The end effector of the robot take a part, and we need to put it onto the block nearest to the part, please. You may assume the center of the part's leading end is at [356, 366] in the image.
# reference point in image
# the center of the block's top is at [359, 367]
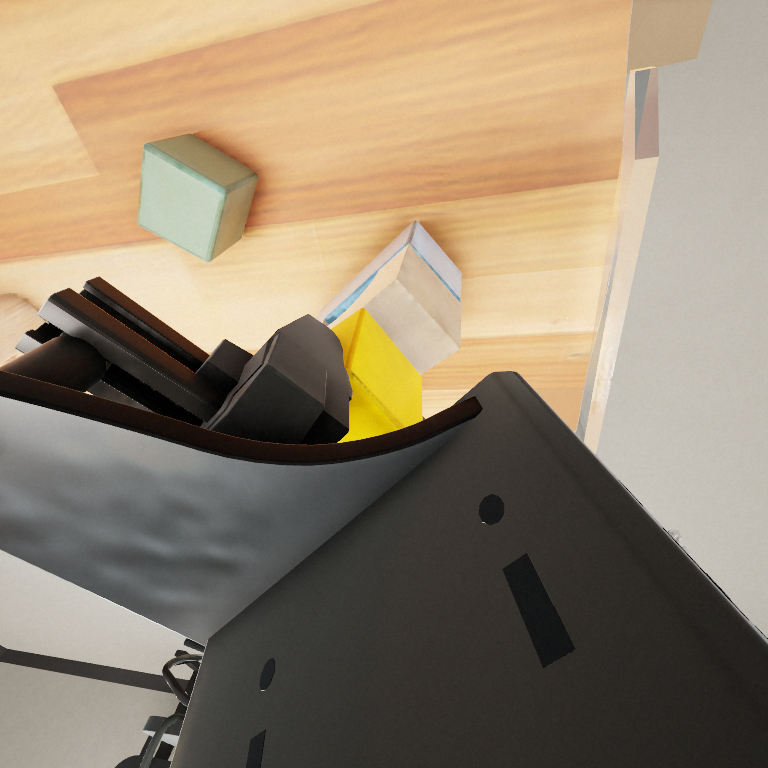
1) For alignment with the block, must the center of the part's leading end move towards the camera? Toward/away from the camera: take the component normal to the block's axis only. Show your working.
Leading end at [356, 366], block at [359, 367]
Gap along the axis ≈ 12.1 mm
Pushed straight on, it lands at [365, 344]
Its miss has a component of 23.3 px towards the camera
Scale that way ≈ 2.47 px/mm
Offset = 23.3 / 2.47 = 9.4 mm
So: no
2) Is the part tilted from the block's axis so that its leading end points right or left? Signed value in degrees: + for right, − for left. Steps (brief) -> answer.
Leading end at [356, 366]
10 mm back along its center line: [352, 386]
If it were straight, that would be at [348, 387]
The difference has a component of 2.9 px right
At about 3.67 px/mm, that's 2.9 / 3.67 = 0.8 mm
Its tail end leans asin(0.8 / 10) = 5° that way, so its leading end points left
So: -5
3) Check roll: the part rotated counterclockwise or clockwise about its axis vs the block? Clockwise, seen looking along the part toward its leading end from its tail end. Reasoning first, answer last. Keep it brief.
Across its leading end, its midline runs from [324, 331] to [385, 397]
Matched to the block, that would run from [320, 335] to [389, 394]
So it's rolled about 7° clockwise
So: clockwise
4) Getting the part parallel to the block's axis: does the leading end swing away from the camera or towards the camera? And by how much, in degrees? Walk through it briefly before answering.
If it were straight, the part would be seen about 38° from end-on
It's seen about 35° from end-on
Its tail end leans 38 - 35 = 3° towards the camera, so its leading end points away from the camera
So: towards, 3 deg
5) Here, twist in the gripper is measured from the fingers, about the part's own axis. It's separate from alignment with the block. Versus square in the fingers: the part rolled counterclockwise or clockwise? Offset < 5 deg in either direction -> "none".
clockwise
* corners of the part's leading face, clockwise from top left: [289, 355], [363, 304], [423, 376], [351, 416]
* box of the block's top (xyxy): [274, 278, 461, 430]
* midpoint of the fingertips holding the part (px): [347, 393]
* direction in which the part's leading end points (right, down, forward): [0.07, -0.60, 0.80]
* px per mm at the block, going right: 3.0
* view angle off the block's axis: 38 deg
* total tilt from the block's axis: 5 deg
